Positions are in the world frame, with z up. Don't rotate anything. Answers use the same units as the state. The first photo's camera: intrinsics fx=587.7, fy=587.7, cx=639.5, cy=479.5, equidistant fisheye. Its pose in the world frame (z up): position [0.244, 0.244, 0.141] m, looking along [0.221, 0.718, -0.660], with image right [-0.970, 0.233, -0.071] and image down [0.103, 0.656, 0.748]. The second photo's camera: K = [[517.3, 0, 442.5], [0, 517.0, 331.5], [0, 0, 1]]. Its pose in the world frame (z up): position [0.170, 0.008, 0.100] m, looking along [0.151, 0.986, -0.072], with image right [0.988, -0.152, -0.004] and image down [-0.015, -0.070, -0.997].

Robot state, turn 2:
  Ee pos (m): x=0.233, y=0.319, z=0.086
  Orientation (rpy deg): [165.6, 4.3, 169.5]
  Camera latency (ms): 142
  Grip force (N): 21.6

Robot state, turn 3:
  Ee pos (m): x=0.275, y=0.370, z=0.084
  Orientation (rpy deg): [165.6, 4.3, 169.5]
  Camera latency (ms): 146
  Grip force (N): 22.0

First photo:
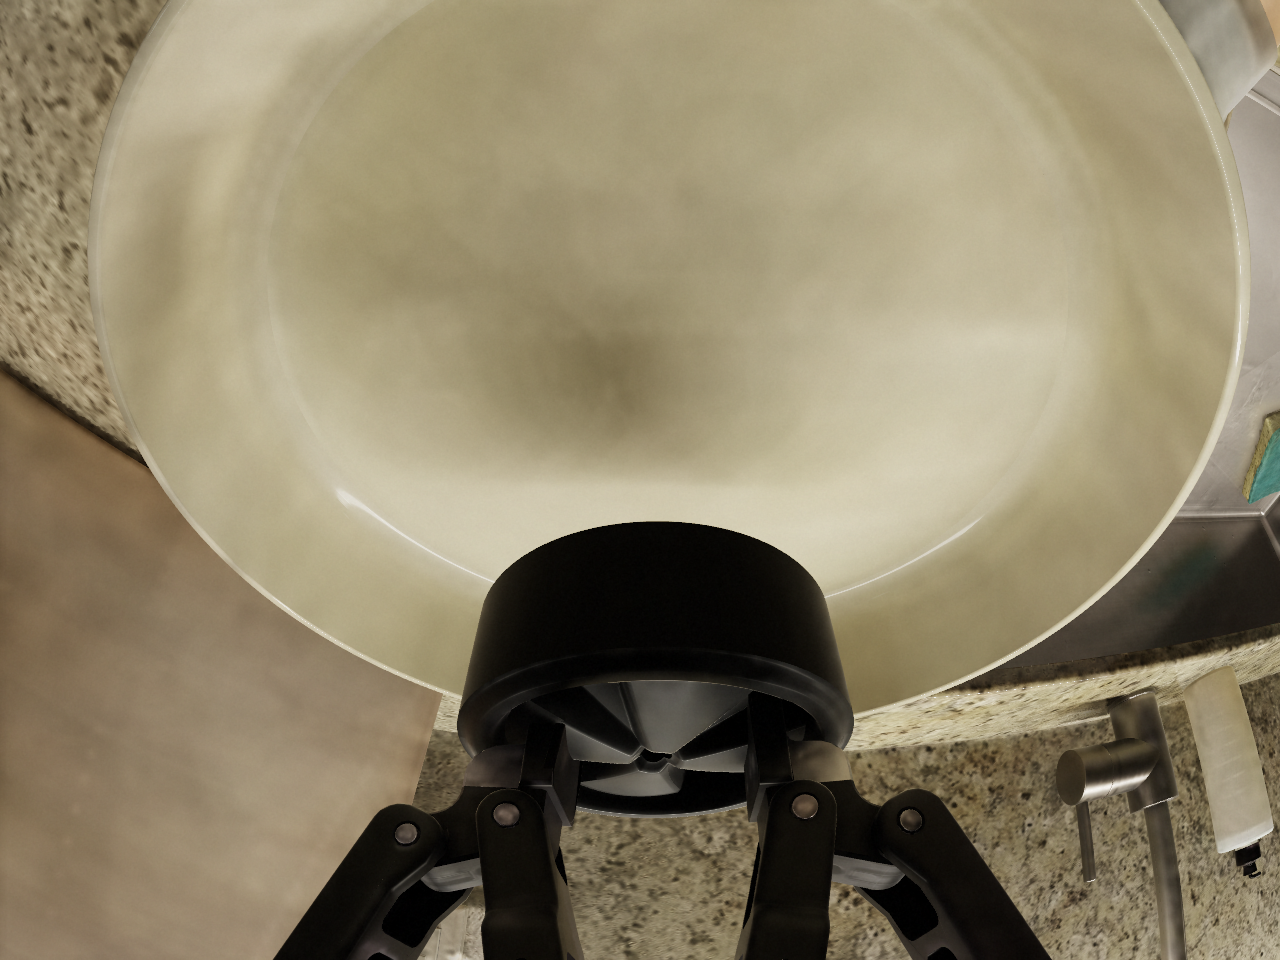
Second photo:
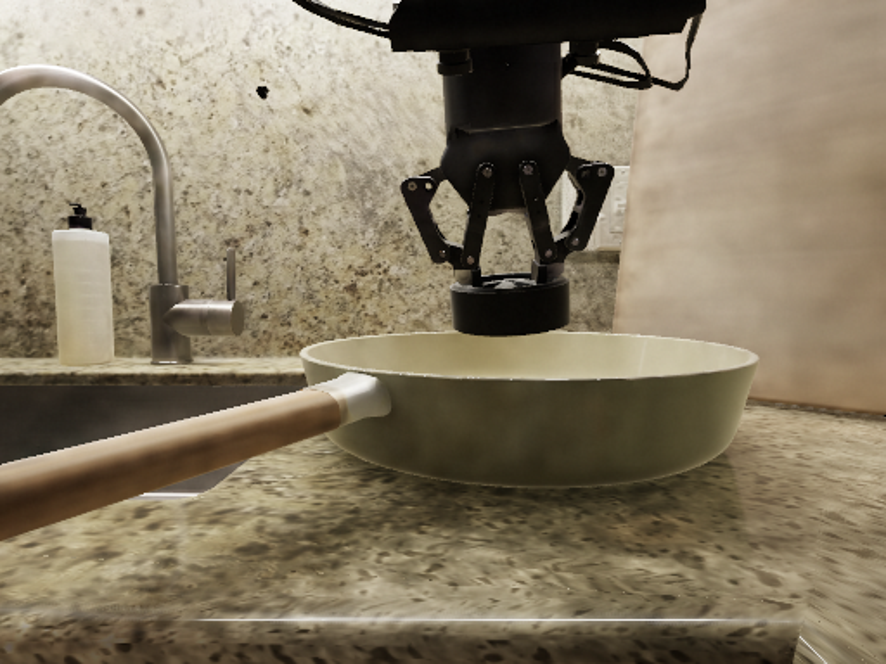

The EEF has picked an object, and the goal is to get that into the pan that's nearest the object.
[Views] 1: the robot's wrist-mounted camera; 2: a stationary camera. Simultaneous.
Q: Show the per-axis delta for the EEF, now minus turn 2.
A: x=0.042, y=0.051, z=-0.002
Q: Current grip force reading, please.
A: 22.0 N
